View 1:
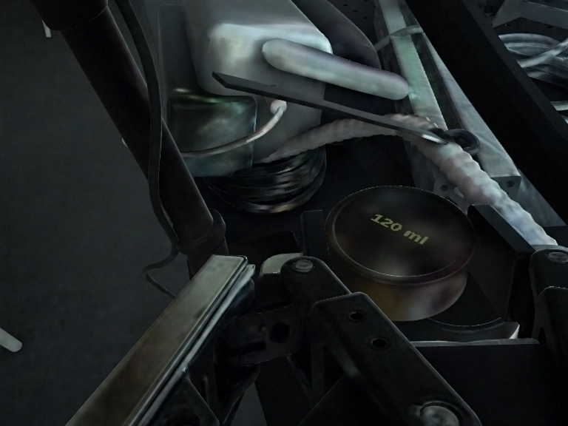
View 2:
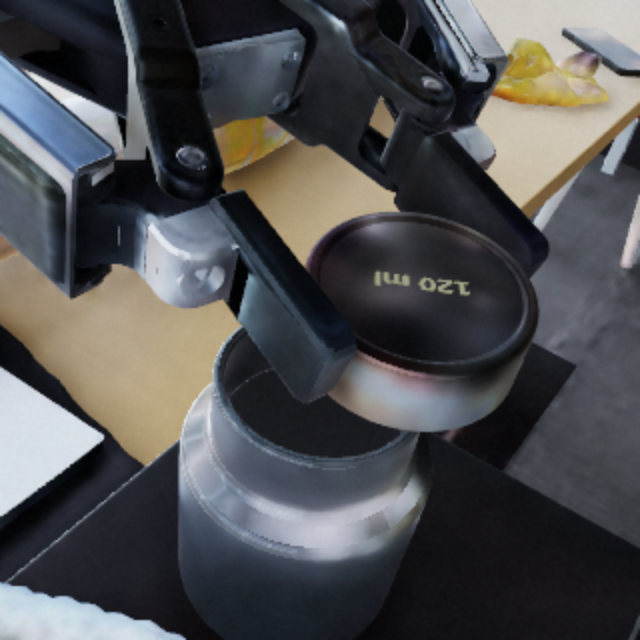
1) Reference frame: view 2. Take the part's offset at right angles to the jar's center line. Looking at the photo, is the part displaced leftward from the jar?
No

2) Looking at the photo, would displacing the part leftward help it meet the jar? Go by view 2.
Yes

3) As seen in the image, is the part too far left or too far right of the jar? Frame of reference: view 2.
Too far right

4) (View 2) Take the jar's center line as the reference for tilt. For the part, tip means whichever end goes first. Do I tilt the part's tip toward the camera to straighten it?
Yes.

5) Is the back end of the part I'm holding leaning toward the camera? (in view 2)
Yes.

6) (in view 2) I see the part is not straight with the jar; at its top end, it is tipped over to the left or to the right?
It is tipped to the left.

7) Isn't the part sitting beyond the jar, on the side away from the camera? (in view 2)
Yes

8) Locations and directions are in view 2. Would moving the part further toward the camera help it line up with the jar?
Yes

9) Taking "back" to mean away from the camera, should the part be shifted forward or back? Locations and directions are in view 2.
forward
